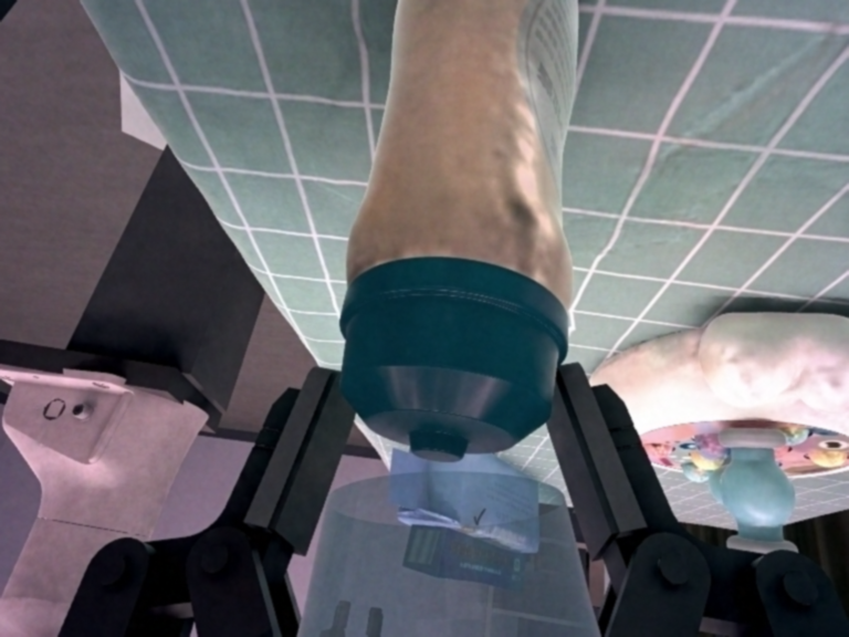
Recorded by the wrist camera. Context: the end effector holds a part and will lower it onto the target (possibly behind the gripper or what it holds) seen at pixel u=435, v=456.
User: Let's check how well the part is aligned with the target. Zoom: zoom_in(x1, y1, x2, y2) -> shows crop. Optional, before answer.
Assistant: zoom_in(220, 297, 560, 637)
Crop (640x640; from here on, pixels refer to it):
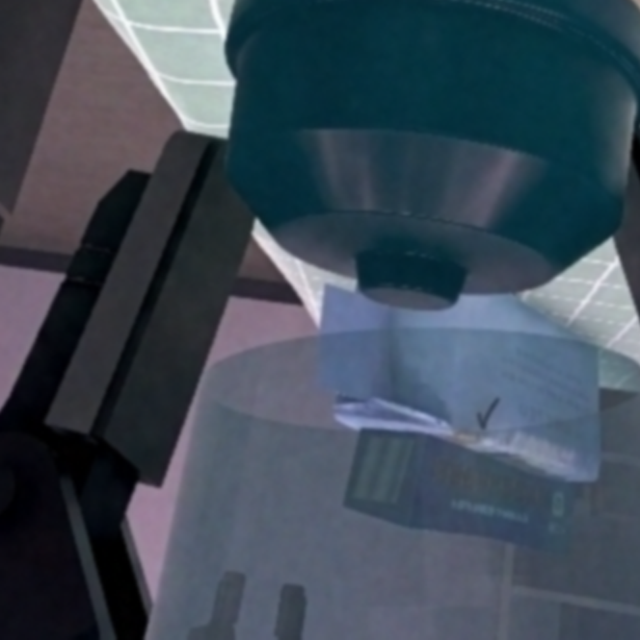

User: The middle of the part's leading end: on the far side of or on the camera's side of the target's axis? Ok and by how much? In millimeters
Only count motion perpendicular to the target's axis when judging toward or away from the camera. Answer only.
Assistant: far side, 9 mm

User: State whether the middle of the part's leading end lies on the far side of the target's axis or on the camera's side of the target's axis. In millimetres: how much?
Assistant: far side, 9 mm
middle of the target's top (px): (405, 299)

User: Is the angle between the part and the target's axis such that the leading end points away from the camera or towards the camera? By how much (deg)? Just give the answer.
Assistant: away, 4.8°
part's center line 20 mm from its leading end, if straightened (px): (396, 599)

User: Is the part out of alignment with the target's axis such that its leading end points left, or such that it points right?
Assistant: left

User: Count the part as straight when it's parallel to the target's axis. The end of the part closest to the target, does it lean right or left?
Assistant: It leans left.
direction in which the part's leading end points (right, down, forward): [0.00, -0.85, 0.52]
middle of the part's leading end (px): (422, 389)
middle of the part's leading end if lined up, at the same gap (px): (395, 371)
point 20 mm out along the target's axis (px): (375, 511)
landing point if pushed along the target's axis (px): (431, 322)
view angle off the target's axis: 77.5°
